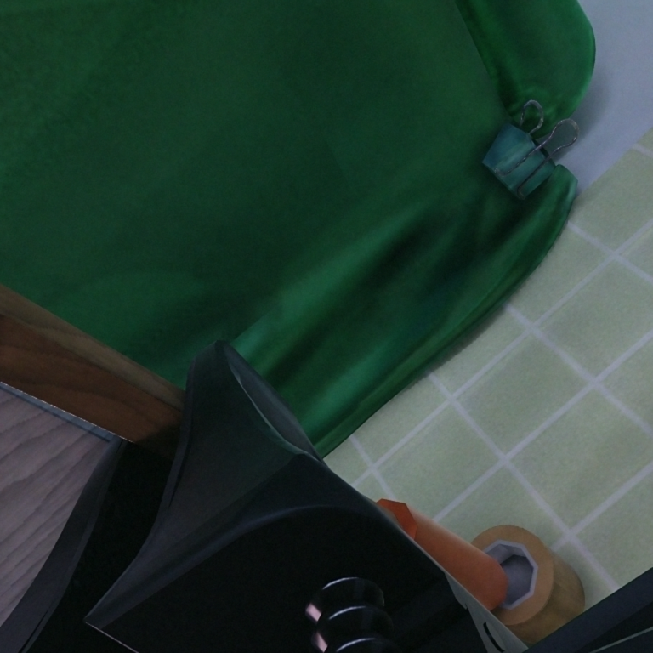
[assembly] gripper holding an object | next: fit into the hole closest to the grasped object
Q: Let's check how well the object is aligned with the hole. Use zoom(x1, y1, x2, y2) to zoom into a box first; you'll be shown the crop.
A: zoom(400, 473, 580, 653)
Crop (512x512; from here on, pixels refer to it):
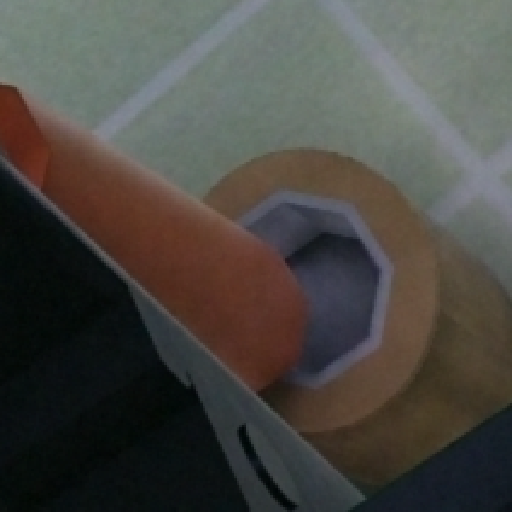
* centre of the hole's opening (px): x=298, y=286
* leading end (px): x=236, y=315
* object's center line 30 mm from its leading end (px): x=142, y=266
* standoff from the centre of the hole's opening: 4 mm
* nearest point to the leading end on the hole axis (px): x=285, y=278
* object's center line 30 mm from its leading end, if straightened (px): x=125, y=248
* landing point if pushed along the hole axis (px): x=249, y=323
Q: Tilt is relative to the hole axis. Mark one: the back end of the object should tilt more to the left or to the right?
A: left
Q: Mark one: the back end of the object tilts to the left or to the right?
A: right
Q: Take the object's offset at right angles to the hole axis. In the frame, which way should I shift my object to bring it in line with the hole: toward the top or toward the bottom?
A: top
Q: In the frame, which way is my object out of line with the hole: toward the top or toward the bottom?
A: bottom
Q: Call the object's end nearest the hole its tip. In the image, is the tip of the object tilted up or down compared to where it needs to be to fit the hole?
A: up
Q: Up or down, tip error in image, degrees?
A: Up 4°
